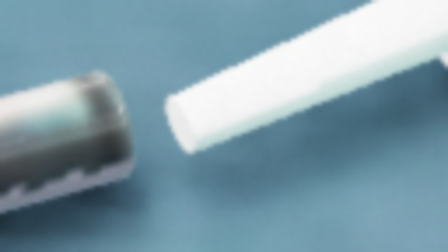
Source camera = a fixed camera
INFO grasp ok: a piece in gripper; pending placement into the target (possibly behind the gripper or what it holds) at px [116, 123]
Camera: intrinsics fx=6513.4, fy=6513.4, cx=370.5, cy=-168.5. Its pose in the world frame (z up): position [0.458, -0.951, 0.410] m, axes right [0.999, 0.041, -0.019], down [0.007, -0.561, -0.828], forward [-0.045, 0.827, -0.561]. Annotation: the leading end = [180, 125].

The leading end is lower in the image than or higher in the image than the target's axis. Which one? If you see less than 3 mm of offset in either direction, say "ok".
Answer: ok
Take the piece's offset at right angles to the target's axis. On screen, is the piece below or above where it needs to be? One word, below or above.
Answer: below
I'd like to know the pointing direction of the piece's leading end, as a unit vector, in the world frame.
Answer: [-0.84, -0.53, -0.08]
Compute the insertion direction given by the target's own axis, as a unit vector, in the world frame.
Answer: [-0.90, -0.44, 0.00]
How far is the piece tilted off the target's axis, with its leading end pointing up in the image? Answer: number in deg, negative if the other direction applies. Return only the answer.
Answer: -7
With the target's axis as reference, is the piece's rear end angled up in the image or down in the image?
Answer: up
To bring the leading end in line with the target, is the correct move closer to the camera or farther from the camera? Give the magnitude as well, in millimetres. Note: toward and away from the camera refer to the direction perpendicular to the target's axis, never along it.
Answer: 2.8 mm farther
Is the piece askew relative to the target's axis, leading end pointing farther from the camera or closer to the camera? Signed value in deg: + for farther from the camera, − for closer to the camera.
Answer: -2
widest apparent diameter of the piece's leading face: 61 px
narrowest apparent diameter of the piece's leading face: 19 px
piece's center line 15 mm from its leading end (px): [310, 69]
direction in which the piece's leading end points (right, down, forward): [-0.86, 0.36, -0.36]
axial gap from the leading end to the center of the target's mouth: 5.5 mm
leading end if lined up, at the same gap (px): [167, 109]
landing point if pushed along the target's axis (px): [129, 139]
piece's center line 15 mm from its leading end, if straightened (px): [318, 87]
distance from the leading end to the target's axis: 3.4 mm
